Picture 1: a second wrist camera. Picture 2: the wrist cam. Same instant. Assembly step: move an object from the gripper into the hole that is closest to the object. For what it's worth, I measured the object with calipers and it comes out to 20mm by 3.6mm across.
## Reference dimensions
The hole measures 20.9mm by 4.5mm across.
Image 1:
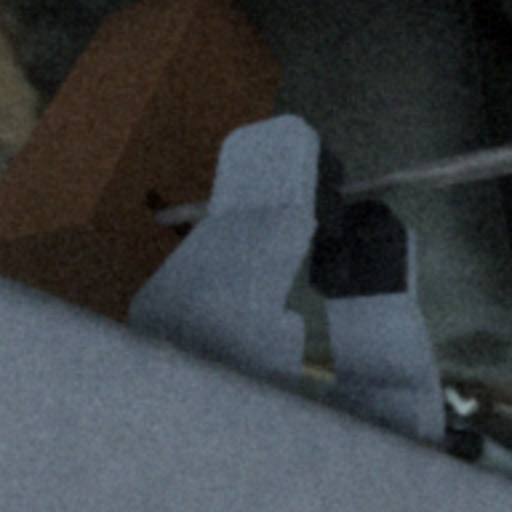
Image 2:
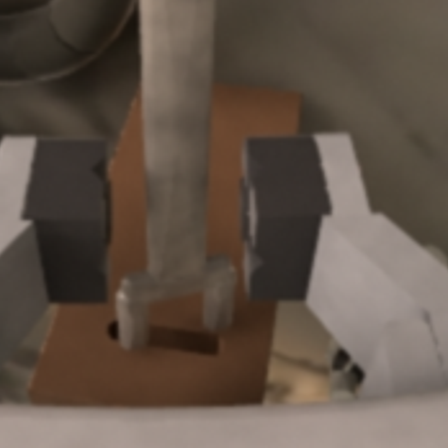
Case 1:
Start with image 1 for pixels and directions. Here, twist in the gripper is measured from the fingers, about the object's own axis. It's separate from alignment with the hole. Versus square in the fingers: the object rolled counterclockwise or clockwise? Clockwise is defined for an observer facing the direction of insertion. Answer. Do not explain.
counterclockwise

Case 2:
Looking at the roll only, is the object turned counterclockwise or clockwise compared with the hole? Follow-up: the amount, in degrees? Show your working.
Across its leading end, its midline runs from (182, 216) to (182, 232)
Matched to the hole, that would run from (185, 218) to (180, 230)
So it's rolled about 27° counterclockwise
Final answer: 27° counterclockwise

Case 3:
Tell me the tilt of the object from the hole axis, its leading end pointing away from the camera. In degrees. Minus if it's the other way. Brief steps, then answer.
Leading end at (182, 224)
50 mm back along its center line: (383, 184)
If it were straight, that would be at (382, 185)
The difference has a component of 1.4 px away from the camera
At about 2.05 px/mm, that's 1.4 / 2.05 = 0.7 mm
Its back end leans asin(0.7 / 50) = 1° that way, so its leading end points towards the camera
Final answer: -1

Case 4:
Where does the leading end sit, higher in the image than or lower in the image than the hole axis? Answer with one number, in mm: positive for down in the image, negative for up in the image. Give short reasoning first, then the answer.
Leading end at (182, 224), hole at (174, 221)
Gap along the axis ≈ 0.7 mm
Pushed straight in, it lands at (180, 224)
Its miss has a component of 4.4 px down in the image
Scale that way ≈ 4.38 px/mm
Offset = 4.4 / 4.38 = 1.0 mm
Final answer: 1.0

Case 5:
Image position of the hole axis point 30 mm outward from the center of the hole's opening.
(285, 199)

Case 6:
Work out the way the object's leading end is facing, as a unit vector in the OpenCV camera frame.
[-0.84, 0.20, 0.50]

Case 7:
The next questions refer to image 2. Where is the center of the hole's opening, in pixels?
(165, 337)

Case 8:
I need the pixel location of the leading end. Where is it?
(176, 335)

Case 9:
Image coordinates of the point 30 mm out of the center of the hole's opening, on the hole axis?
(161, 227)

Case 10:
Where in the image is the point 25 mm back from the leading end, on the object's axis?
(176, 244)

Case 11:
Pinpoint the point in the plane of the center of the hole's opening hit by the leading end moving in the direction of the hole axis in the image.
(176, 337)
